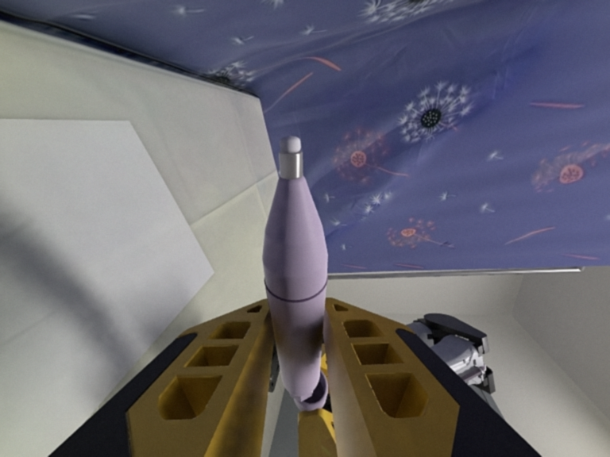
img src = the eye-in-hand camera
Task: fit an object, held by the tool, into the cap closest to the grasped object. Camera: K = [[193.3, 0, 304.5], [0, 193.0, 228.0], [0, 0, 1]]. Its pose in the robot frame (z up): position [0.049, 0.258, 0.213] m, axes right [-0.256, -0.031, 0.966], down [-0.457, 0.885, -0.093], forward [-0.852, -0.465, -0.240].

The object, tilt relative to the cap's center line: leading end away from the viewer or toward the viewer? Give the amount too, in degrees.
away, 1°

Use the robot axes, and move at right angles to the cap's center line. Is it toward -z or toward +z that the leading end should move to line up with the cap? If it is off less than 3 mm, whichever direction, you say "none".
+z

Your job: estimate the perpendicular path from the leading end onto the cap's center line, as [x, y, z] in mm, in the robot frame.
[-2.2, -0.8, 5.6]

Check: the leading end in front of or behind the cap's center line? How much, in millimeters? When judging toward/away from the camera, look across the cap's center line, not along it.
in front, 2 mm

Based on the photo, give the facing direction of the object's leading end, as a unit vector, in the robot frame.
[-0.84, 0.50, -0.20]

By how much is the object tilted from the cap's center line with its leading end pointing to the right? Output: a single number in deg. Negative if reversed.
3

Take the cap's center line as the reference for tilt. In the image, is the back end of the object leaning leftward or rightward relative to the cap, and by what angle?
Leftward, 3°

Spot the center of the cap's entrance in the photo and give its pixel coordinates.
[310, 384]

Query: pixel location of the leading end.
[301, 383]

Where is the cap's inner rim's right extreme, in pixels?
[325, 387]

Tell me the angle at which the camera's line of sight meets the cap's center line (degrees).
20°

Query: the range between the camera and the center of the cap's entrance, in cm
15.2 cm

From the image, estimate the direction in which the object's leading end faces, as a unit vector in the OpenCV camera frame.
[0.01, 0.85, 0.53]

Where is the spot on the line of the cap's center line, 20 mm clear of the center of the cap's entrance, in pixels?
[312, 368]

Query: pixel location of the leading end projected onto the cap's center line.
[311, 381]

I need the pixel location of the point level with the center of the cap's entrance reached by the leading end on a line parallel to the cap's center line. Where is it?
[300, 385]
